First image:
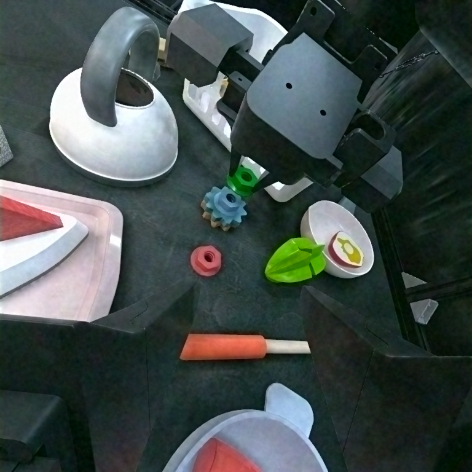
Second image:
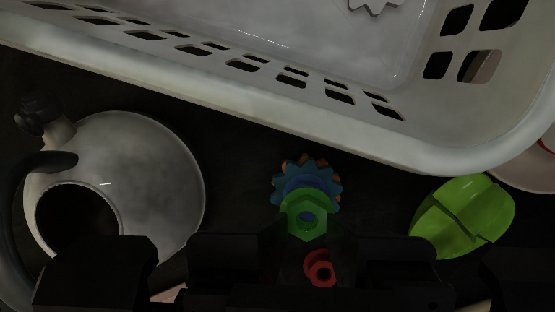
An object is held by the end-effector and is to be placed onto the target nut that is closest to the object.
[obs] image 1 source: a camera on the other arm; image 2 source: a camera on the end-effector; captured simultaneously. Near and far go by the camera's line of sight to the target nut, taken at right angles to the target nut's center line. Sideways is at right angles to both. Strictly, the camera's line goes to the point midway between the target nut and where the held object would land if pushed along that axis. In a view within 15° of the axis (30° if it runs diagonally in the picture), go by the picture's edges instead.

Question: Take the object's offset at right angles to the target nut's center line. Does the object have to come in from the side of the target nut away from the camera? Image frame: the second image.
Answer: No
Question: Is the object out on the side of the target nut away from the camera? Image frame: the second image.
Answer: No
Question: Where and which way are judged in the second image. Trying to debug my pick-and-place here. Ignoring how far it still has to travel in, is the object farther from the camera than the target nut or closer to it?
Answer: Closer
